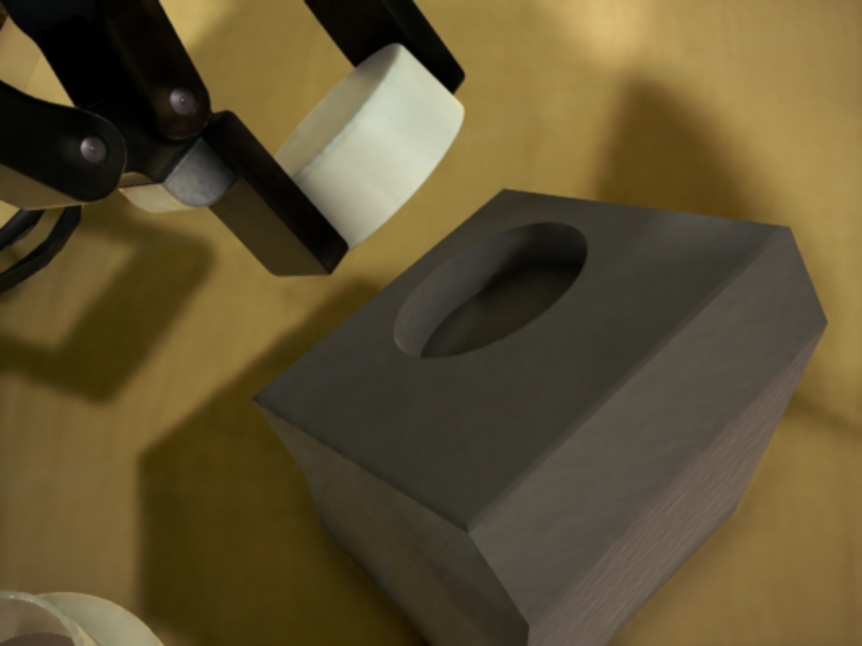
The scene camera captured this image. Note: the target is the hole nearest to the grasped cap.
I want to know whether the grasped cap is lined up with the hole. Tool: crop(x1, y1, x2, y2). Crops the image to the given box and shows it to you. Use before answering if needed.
crop(190, 0, 720, 530)
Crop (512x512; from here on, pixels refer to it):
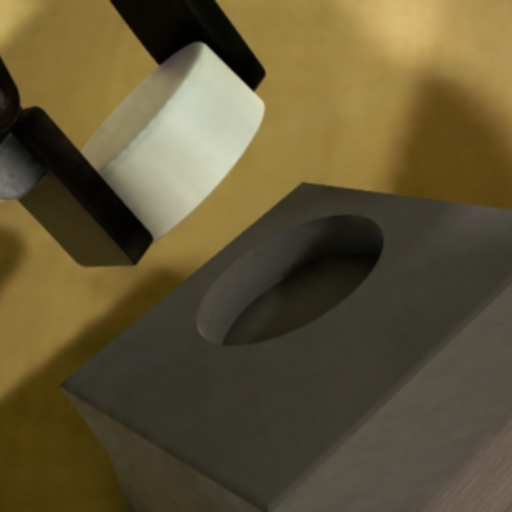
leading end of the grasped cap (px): [191, 175]
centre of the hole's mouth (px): [287, 277]
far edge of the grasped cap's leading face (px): [181, 152]
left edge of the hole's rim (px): [197, 328]
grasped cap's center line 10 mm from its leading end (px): [157, 144]
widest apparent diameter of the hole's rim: 209 px
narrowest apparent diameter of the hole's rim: 92 px
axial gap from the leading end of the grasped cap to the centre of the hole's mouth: 27.1 mm
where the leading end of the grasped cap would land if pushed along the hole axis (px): [248, 273]
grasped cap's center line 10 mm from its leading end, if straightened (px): [168, 137]

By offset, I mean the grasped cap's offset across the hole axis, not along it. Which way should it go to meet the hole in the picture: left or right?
Right

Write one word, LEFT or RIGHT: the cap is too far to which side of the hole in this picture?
LEFT

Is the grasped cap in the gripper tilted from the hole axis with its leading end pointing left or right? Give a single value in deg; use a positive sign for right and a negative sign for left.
+15.8

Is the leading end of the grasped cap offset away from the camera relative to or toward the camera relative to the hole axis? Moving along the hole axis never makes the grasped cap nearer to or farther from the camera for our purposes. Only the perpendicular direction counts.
away

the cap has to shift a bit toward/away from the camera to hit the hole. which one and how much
toward, 11.7 mm

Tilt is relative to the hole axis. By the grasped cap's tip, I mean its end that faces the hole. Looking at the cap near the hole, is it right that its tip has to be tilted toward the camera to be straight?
No

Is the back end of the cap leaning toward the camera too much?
No
